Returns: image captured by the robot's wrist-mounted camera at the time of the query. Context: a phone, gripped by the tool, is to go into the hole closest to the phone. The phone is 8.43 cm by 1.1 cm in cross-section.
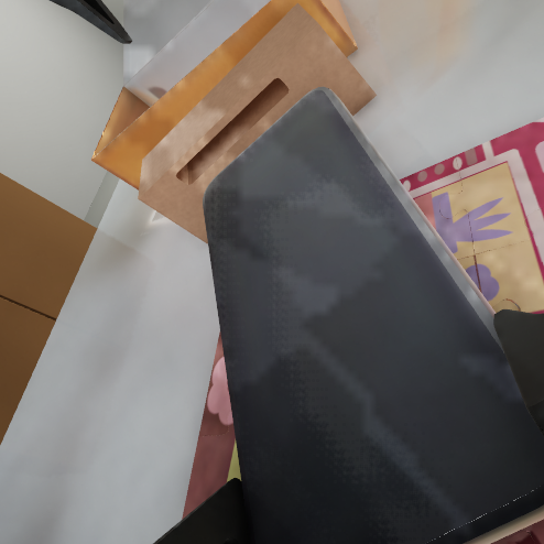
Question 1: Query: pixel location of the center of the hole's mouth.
(230,134)
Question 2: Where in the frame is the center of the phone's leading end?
(264,142)
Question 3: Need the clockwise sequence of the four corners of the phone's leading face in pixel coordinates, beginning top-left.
(207,182), (311,86), (324,100), (221,192)
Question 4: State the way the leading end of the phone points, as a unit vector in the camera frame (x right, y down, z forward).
[-0.22, -0.62, 0.76]
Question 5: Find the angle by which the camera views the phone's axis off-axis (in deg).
33°
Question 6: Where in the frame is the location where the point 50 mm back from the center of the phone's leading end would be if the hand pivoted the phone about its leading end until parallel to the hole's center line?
(283,198)
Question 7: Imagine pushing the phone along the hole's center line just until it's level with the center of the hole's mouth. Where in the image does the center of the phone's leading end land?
(253,111)
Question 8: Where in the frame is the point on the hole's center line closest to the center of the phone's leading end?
(238,168)
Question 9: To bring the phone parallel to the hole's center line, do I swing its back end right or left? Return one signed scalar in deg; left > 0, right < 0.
1
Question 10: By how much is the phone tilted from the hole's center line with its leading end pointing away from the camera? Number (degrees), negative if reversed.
-4
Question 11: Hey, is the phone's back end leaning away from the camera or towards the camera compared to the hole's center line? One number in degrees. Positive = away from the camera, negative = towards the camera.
4
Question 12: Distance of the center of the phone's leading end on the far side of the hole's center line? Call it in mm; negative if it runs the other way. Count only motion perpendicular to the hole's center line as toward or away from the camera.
-10
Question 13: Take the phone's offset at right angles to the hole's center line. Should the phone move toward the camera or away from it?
away
